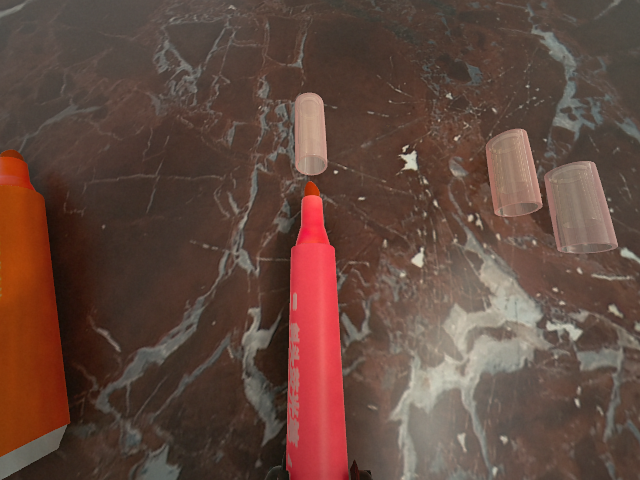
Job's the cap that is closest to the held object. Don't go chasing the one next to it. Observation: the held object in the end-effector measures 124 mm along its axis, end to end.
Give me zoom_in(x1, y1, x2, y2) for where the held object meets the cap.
zoom_in(240, 90, 410, 260)
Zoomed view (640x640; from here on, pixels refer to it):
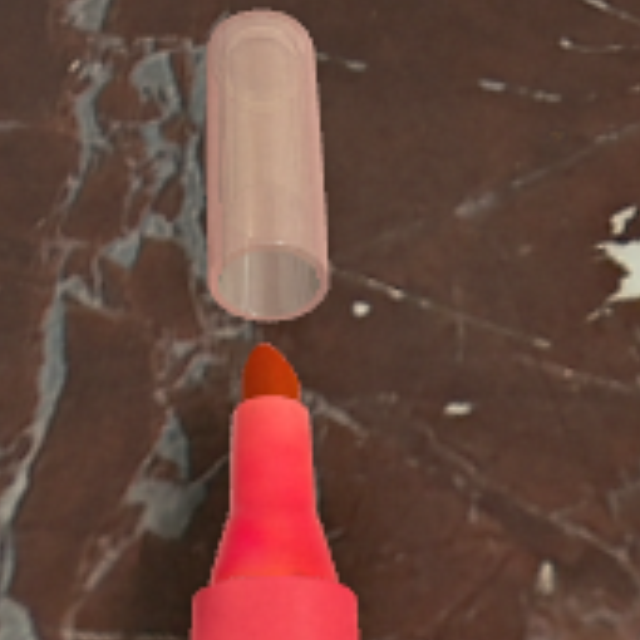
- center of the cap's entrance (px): (268, 285)
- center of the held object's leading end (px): (269, 356)
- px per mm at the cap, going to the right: 8.4
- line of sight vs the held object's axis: 54 degrees
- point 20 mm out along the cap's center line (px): (274, 437)
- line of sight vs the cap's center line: 52 degrees
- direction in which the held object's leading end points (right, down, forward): [-0.03, -0.94, 0.35]

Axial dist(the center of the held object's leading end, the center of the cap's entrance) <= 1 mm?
no
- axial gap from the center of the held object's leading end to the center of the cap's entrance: 15.0 mm
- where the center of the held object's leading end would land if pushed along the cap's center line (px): (265, 236)
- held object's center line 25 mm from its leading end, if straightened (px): (277, 591)

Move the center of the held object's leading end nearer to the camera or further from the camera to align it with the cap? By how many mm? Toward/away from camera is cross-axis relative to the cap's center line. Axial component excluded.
further, 8.1 mm

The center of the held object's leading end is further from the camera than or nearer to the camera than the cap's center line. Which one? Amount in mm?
nearer, 8.1 mm

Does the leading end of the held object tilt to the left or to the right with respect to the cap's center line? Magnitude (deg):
right, 1 degree
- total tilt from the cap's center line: 3 degrees
